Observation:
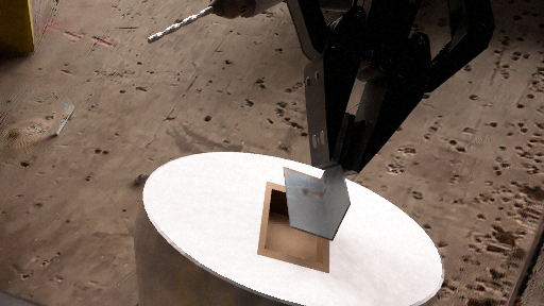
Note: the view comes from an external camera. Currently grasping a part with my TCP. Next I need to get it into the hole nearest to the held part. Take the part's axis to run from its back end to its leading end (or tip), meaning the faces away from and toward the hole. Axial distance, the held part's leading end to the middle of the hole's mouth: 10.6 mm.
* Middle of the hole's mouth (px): (295, 224)

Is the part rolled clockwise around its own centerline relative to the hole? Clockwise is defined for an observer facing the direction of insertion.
No
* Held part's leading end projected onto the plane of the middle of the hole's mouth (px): (299, 226)
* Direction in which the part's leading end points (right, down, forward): [-0.38, 0.83, 0.41]

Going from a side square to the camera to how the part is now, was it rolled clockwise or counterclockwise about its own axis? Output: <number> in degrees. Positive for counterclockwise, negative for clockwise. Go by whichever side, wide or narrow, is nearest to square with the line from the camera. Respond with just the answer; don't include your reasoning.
16.3

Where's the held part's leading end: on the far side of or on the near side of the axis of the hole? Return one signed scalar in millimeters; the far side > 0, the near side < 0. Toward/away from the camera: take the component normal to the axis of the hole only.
-0.8
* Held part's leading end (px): (306, 203)

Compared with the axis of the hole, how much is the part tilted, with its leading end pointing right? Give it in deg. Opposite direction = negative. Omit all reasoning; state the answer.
-7.1
